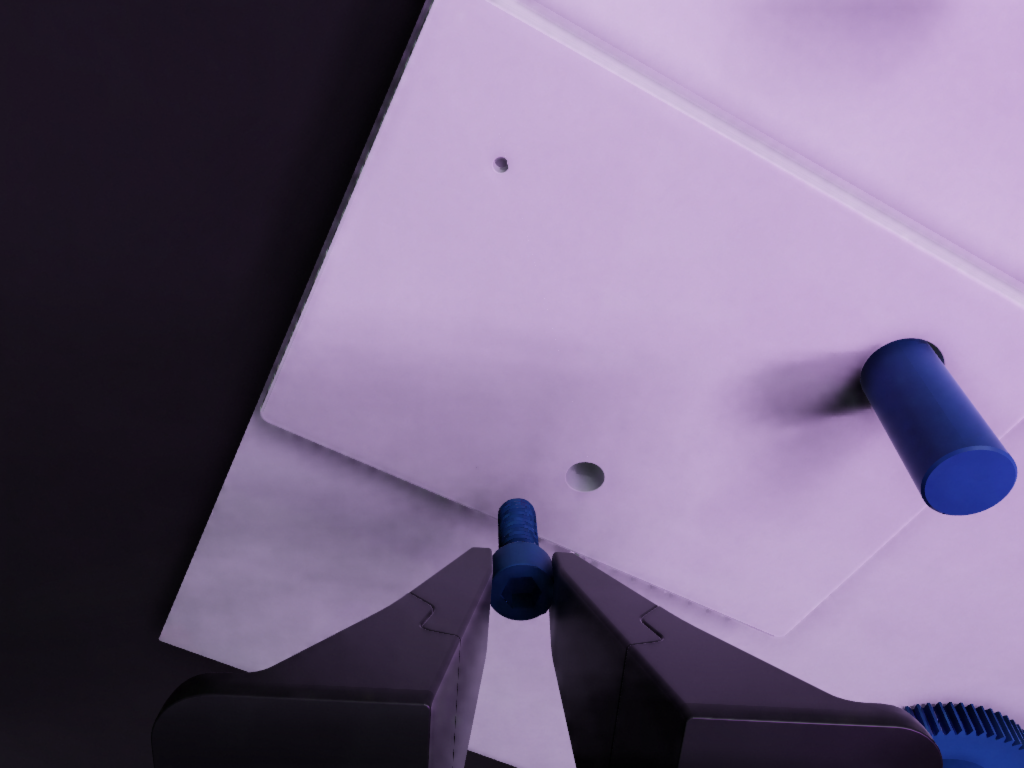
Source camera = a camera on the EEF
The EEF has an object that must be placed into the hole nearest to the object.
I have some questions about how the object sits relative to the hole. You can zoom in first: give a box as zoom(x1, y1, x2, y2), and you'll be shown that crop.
zoom(350, 340, 650, 640)
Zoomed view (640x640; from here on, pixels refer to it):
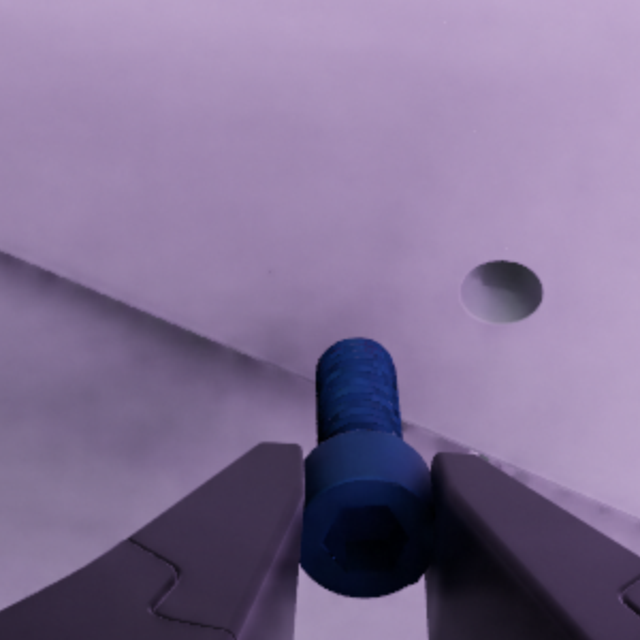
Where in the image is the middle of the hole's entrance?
(501, 293)
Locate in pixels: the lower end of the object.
(355, 372)
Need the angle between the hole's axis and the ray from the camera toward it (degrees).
39.7°
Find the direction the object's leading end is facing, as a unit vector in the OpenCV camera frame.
[-0.04, -0.38, 0.92]
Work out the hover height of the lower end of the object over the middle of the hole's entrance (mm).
17.8 mm
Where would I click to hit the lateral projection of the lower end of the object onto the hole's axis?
(504, 404)
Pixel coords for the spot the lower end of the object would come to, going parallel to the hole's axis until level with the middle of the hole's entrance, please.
(364, 263)
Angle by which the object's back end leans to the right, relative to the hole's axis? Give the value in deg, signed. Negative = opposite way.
5.4
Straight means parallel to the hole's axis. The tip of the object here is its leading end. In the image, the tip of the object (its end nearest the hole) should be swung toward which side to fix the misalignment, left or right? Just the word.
right
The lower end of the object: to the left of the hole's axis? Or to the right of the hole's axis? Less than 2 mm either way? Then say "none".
left
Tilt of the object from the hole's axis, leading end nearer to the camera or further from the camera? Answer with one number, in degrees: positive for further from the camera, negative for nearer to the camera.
10.9
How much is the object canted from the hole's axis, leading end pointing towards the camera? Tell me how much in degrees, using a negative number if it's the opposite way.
-10.9
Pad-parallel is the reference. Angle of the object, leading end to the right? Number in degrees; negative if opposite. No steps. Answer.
-1.2
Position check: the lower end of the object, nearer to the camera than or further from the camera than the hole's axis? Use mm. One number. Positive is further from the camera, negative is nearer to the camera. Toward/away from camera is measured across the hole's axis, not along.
-3.7
